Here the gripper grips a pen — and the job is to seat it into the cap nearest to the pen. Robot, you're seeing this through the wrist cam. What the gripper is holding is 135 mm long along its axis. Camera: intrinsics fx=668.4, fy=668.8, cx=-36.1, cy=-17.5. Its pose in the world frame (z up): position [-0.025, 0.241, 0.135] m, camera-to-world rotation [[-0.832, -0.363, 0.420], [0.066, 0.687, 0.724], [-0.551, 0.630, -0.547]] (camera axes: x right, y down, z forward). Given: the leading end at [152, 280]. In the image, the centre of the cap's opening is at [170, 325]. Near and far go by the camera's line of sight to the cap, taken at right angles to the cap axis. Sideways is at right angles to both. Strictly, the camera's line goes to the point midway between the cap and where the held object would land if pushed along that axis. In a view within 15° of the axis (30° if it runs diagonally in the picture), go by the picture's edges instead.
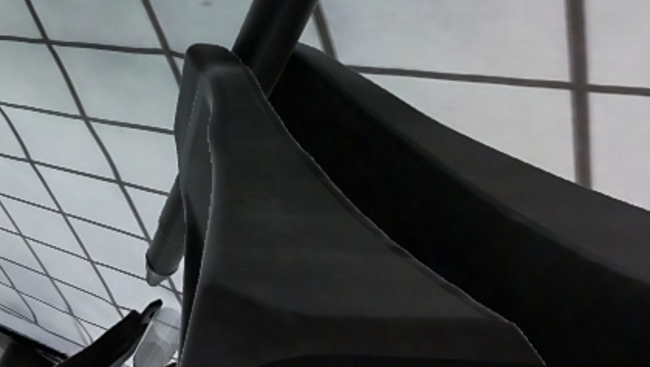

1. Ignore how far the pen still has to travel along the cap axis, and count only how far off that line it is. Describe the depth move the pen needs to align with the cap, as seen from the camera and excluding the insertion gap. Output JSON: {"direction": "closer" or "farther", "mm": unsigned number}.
{"direction": "closer", "mm": 5.3}
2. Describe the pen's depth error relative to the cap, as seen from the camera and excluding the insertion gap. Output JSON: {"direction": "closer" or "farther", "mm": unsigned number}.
{"direction": "farther", "mm": 5.3}
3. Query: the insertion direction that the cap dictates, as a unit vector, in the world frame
[0.02, 1.00, -0.01]
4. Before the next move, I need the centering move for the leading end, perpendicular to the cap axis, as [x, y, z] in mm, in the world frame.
[-8.8, 0.2, 5.9]
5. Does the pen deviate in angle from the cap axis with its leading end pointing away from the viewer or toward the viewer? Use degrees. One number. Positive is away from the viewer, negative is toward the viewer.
-1
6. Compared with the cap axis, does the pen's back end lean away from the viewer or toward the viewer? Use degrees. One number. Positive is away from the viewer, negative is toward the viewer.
1
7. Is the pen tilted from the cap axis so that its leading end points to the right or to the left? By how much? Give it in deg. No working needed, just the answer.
0°
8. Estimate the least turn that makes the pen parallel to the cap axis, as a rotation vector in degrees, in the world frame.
[-1, 0, 0]
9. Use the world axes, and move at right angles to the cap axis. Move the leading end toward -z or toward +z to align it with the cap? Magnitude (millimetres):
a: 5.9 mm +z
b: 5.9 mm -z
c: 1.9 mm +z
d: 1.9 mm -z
a
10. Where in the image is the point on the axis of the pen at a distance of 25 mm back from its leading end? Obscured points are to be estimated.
[168, 245]
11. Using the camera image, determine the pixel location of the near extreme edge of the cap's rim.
[162, 340]
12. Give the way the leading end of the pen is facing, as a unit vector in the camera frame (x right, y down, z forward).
[0.04, 0.68, 0.73]
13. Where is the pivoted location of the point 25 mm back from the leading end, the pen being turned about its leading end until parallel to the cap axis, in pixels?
[167, 246]
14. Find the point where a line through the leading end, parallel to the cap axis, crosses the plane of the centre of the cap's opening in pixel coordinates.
[148, 288]
